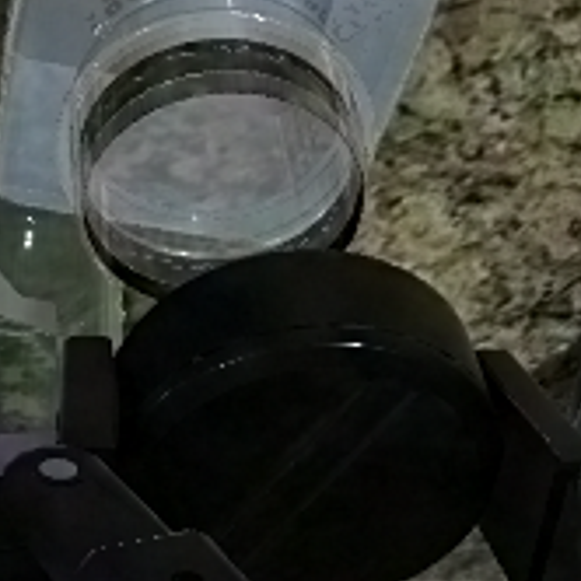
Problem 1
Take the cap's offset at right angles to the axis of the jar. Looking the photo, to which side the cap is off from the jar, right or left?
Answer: Right
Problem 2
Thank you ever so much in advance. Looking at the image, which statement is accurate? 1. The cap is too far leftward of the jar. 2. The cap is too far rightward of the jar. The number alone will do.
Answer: 2
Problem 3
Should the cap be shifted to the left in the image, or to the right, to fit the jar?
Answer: It should be shifted to the left.
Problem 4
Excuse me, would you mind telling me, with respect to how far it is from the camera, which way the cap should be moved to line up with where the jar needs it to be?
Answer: Nearer the camera
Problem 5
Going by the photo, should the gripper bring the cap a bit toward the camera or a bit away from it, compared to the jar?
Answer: A bit toward the camera, 8.4 mm.
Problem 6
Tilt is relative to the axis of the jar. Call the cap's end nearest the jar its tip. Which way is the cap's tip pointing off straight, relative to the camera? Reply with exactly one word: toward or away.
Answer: away
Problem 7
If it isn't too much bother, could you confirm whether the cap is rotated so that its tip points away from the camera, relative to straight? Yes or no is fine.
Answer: Yes
